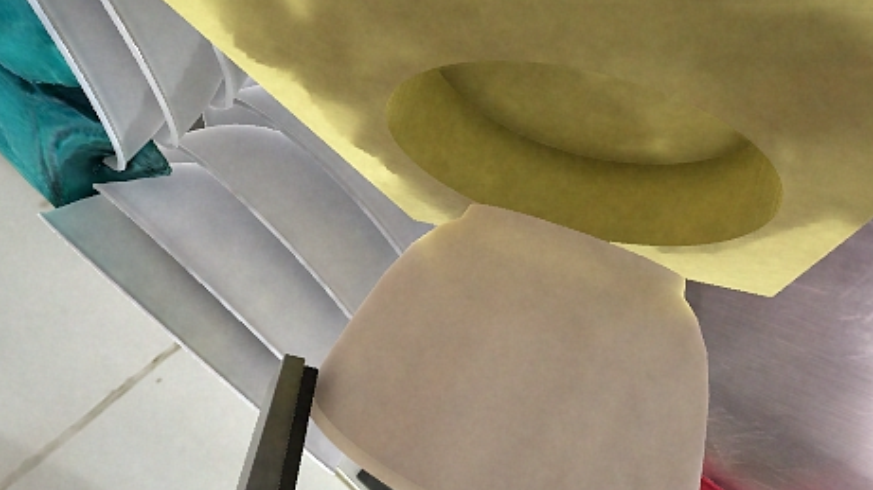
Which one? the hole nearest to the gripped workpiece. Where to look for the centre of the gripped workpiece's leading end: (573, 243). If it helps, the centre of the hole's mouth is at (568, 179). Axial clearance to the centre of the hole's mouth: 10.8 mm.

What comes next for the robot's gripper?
Tilt the gripped workpiece's rear end 5° to the right and 10° nearer to the camera, pivoting on its leading end. Shift the gripped workpiece 5.1 mm to the left and 8.8 mm nearer to the camera. Then guide it straight in.
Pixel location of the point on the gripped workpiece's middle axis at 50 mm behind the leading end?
(496, 443)
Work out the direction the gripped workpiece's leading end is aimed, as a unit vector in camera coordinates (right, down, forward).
[0.34, -0.93, -0.12]
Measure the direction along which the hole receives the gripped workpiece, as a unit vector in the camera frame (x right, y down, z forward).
[0.29, -0.96, 0.05]
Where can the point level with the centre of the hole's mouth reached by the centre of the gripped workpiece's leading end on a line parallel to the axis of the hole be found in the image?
(587, 198)
